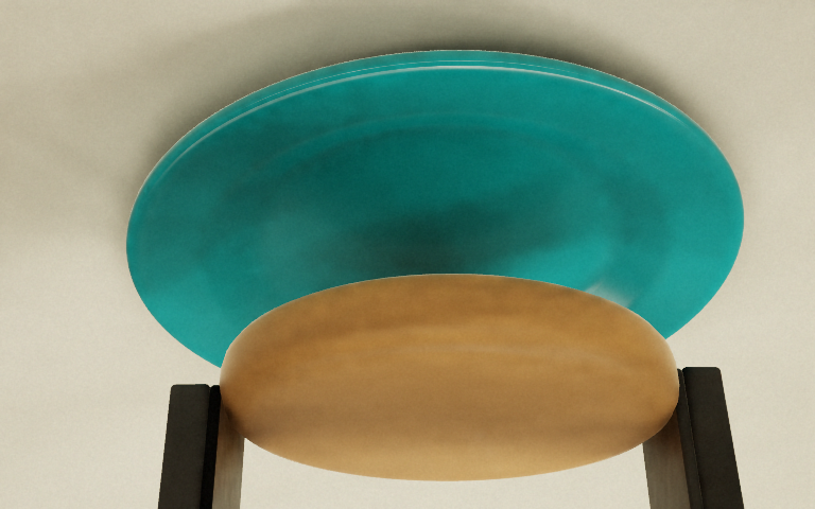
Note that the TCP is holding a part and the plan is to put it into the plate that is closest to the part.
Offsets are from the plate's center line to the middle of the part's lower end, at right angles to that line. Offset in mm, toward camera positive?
6.5 mm
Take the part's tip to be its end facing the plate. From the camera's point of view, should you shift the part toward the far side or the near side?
The far side
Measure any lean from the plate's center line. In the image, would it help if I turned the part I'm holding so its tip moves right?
No
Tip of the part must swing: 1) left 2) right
1
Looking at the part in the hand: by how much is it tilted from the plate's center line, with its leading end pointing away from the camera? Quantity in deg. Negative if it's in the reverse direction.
-6
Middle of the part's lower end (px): (446,364)
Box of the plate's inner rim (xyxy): [161, 91, 716, 399]
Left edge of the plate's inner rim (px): (170,300)
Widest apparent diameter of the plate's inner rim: 557 px
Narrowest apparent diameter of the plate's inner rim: 308 px
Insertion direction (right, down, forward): [-0.03, -0.82, 0.57]
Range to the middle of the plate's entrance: 14.7 cm
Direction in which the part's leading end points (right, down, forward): [0.01, -0.88, 0.48]
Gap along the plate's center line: 18.6 mm
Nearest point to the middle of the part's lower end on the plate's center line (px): (443,384)
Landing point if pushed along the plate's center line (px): (439,262)
